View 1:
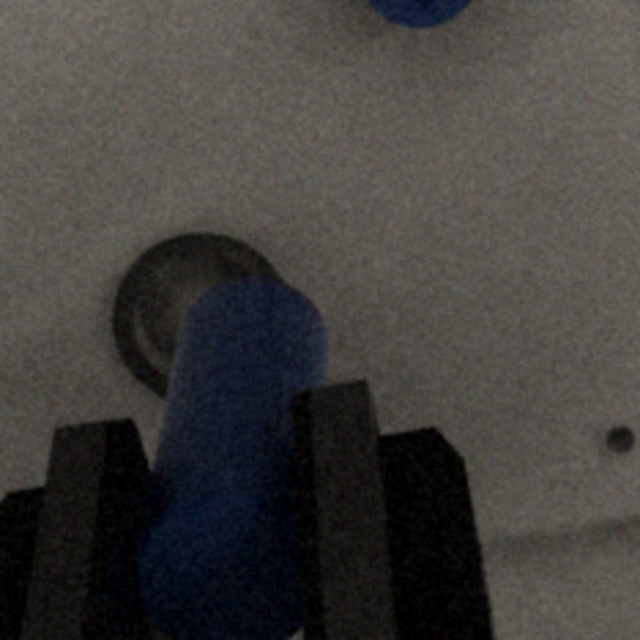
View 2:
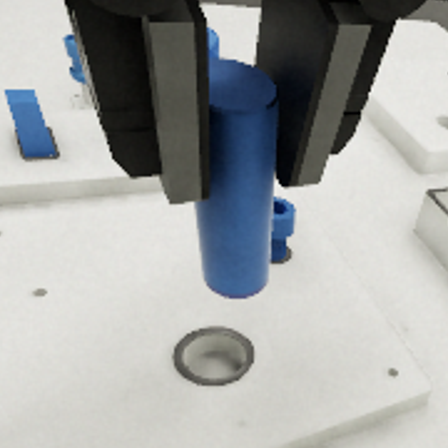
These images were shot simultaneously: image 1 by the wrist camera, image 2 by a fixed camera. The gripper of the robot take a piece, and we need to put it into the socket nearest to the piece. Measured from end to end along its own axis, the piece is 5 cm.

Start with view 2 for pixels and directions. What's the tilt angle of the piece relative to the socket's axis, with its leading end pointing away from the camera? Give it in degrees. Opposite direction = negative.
8.1
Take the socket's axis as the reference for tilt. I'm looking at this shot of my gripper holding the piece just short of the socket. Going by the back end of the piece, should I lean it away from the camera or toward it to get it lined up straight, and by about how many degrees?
Away from the camera, 8.1°
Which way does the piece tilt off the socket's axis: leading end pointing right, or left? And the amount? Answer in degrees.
0.0°
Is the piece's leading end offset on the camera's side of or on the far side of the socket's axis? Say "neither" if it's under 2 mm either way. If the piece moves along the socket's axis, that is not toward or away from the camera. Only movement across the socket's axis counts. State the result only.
Far side
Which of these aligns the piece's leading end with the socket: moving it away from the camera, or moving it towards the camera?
Towards
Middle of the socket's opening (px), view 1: (202, 321)
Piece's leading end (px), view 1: (253, 343)
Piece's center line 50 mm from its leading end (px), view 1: (233, 574)
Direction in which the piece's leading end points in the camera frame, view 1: [0.14, -0.38, 0.91]
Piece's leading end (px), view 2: (236, 275)
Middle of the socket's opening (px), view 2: (215, 355)
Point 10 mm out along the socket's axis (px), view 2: (213, 331)
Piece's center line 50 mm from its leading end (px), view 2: (233, 85)
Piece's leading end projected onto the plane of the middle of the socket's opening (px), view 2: (237, 341)
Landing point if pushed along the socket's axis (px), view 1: (258, 287)
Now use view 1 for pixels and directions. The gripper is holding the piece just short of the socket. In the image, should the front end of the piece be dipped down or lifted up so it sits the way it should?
down
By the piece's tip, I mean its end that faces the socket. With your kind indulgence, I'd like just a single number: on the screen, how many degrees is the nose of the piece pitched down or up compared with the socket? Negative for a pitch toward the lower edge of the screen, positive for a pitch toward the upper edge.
+8.1°
